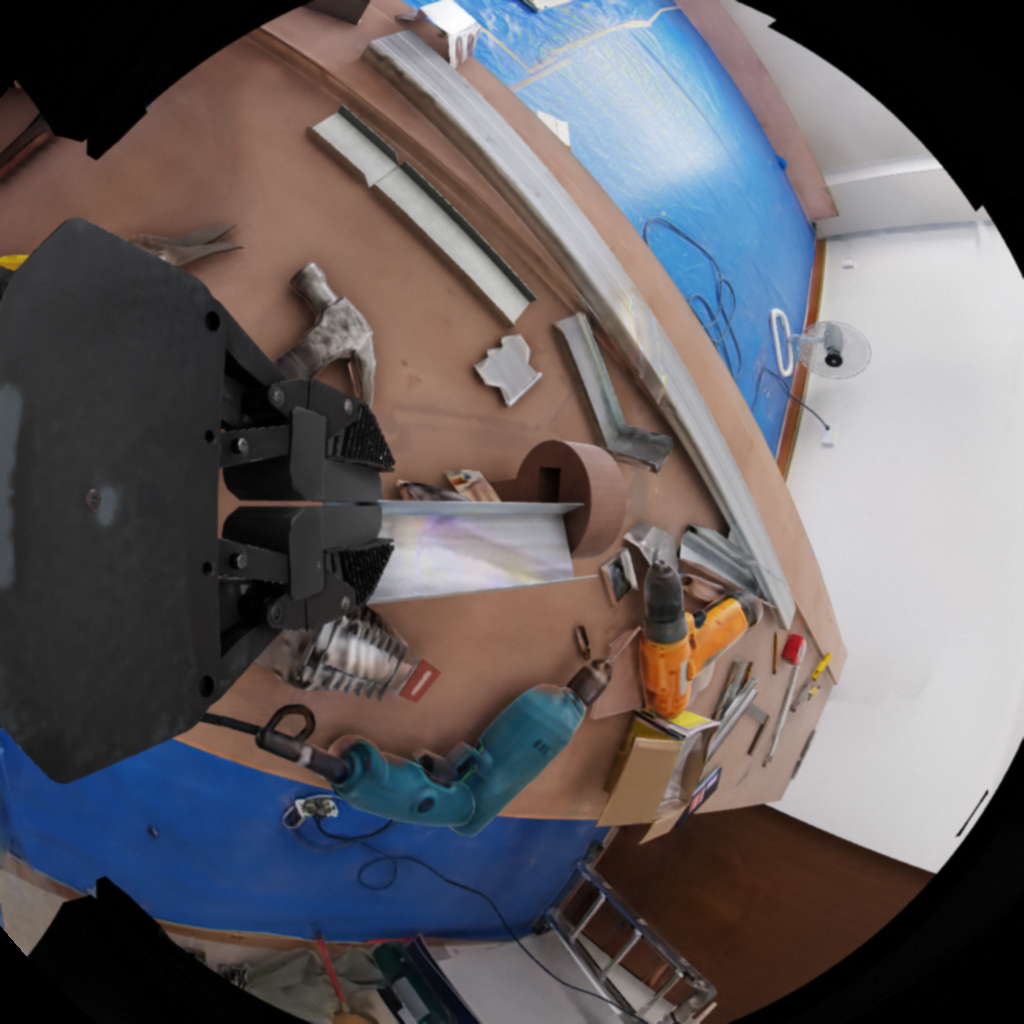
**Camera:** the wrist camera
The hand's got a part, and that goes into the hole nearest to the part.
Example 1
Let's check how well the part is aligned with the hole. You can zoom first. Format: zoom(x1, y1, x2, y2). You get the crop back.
zoom(380, 380, 760, 760)
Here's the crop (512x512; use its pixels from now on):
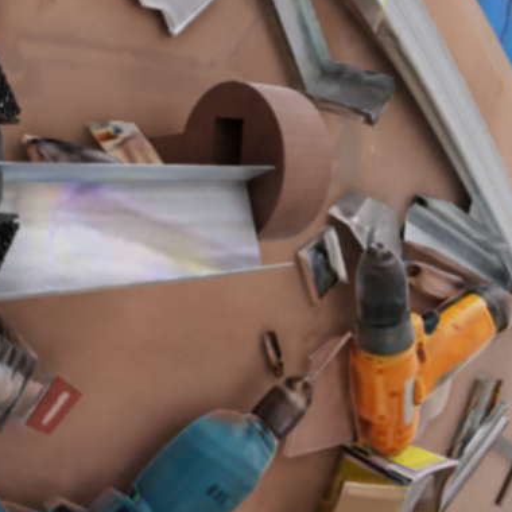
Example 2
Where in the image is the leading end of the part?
(268, 220)
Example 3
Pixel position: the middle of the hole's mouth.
(225, 162)
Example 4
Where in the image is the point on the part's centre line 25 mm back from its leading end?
(225, 222)
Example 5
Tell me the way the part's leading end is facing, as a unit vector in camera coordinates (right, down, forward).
[0.81, 0.00, 0.58]
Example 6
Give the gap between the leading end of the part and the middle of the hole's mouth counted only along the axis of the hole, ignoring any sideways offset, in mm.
1.8
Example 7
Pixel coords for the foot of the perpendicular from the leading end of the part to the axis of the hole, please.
(222, 162)
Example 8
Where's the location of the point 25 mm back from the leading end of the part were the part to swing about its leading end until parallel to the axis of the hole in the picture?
(225, 223)
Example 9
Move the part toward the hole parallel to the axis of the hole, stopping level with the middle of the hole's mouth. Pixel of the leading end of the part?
(271, 220)
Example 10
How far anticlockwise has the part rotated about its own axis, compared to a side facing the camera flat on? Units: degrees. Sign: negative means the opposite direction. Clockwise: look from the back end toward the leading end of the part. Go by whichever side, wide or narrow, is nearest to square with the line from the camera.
+11
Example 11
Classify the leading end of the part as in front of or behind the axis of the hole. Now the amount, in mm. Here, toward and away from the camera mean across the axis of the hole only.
30.9 mm in front
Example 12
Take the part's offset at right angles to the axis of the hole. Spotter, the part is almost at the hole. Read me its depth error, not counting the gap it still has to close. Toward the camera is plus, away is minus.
+30.9 mm
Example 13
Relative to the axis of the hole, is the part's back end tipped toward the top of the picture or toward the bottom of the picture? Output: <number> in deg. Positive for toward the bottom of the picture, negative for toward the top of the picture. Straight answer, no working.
0
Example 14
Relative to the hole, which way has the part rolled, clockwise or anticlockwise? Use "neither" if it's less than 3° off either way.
Anticlockwise
